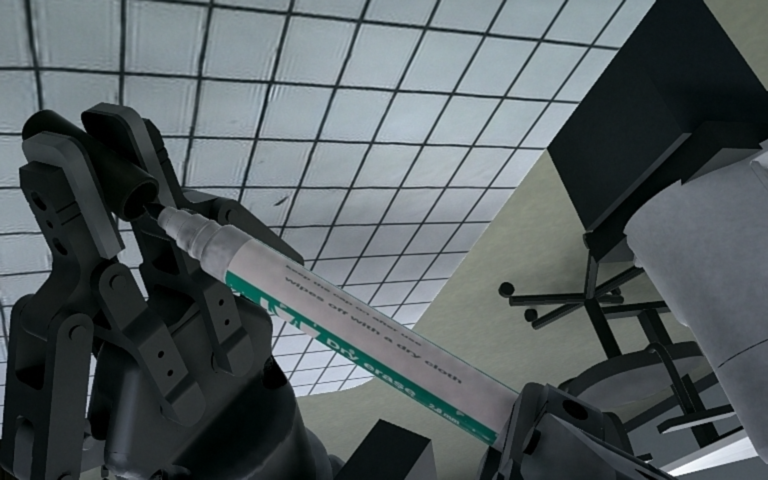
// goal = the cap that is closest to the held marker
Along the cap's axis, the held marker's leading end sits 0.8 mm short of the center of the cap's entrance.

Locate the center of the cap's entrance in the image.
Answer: (140, 200)
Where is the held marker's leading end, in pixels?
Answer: (144, 203)
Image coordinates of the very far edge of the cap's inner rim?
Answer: (149, 206)
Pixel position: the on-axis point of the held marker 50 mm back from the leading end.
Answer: (278, 284)
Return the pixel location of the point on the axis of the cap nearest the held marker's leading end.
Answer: (142, 202)
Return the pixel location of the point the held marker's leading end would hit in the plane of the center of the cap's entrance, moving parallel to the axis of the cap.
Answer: (142, 202)
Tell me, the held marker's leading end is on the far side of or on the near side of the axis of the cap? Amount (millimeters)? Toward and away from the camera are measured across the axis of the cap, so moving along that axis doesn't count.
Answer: far side, 1.6 mm
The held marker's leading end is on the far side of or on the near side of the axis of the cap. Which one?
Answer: far side
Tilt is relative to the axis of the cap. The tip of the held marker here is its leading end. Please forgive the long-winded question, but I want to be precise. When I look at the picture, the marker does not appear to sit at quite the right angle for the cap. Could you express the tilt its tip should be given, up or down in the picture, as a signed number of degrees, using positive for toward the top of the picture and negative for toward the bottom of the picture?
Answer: +4°
